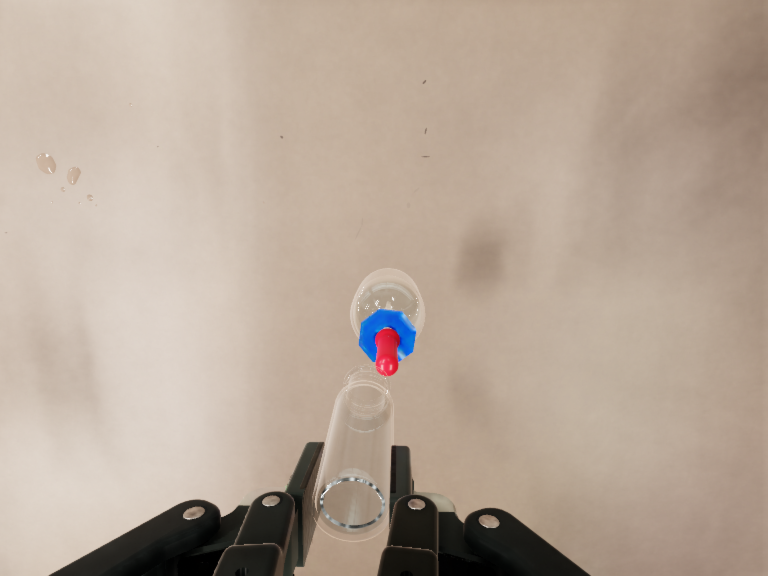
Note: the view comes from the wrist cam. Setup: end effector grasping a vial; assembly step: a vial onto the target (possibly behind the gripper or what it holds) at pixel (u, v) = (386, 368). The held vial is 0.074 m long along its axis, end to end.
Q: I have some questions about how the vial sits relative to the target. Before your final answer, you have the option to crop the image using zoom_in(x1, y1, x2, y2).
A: zoom_in(310, 340, 410, 440)
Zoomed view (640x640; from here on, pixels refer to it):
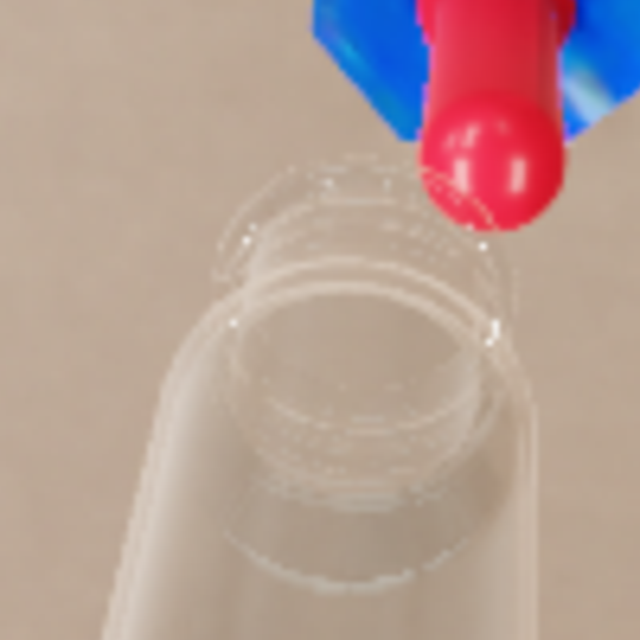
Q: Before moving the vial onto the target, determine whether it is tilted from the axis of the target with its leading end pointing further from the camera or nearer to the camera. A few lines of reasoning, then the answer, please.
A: Leading end at x=365, y=283
30 mm back along its center line: x=334, y=534
If it were straight, that would be at x=338, y=496
The difference has a component of 39.5 px further from the camera
At about 13.53 px/mm, that's 39.5 / 13.53 = 2.9 mm
Its rear end leans asin(2.9 / 30) = 6° that way, so its leading end points nearer to the camera
So: nearer
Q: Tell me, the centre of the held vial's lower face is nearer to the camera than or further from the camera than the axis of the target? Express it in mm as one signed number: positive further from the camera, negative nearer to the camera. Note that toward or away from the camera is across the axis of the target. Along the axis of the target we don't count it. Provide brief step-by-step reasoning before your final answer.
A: Leading end at x=365, y=283, target at x=492, y=184
Gap along the axis ≈ 16.0 mm
Pushed straight on, it lands at x=377, y=193
Its miss has a component of 17.9 px further from the camera
Scale that way ≈ 11.06 px/mm
Offset = 17.9 / 11.06 = 1.6 mm
So: +1.6
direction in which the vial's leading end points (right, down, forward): [0.03, -0.32, 0.95]
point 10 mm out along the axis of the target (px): x=490, y=238
